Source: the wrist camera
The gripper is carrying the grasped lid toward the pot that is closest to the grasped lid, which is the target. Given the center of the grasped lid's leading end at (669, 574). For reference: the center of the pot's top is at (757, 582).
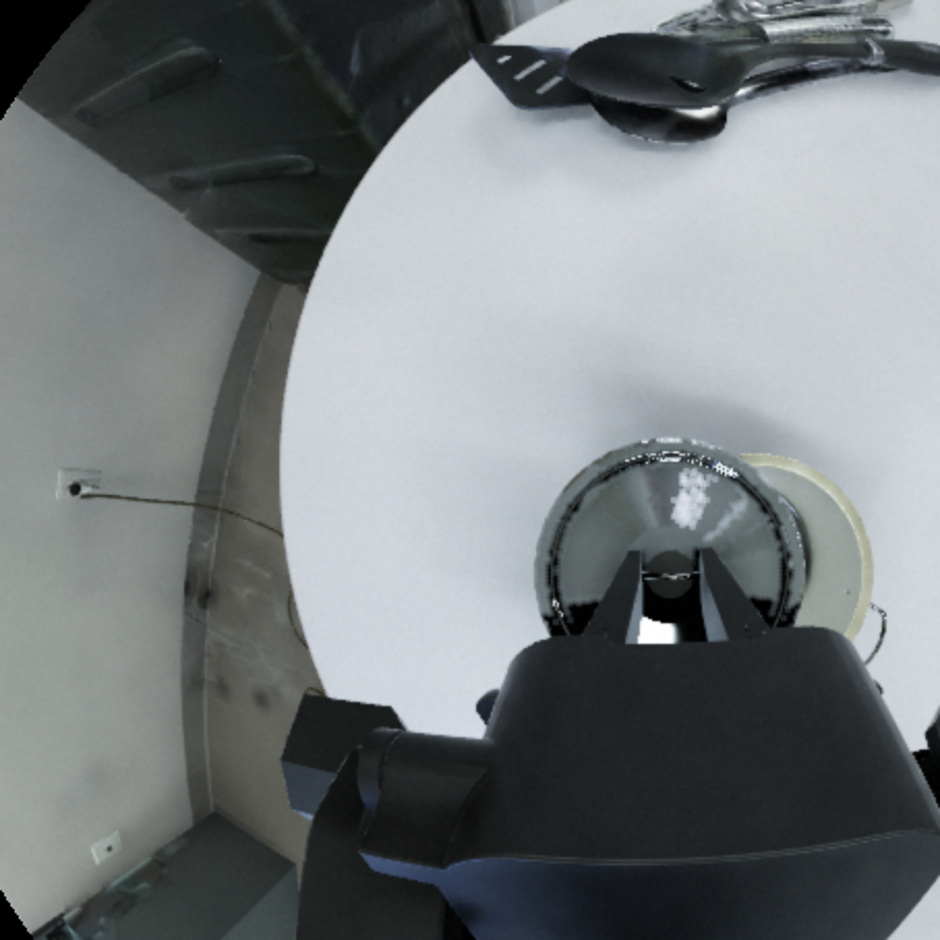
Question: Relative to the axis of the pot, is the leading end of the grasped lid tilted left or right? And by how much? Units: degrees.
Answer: 2 degrees right
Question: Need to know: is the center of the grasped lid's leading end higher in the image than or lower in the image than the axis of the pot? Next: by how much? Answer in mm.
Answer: 4.3 mm higher
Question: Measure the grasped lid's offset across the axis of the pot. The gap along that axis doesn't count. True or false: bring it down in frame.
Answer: True
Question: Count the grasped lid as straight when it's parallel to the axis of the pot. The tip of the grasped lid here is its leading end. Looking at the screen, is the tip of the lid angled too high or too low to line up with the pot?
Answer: Too low
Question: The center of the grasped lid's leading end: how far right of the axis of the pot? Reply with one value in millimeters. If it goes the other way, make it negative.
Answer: -33.7
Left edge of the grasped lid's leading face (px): (534, 572)
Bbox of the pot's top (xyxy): [628, 453, 873, 700]
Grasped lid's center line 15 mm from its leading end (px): (670, 576)
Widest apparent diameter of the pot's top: 253 px
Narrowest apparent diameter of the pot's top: 241 px
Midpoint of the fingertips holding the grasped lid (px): (665, 559)
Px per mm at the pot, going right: 2.5
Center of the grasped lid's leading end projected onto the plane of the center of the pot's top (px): (669, 572)
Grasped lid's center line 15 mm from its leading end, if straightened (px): (672, 580)
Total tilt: 6 degrees
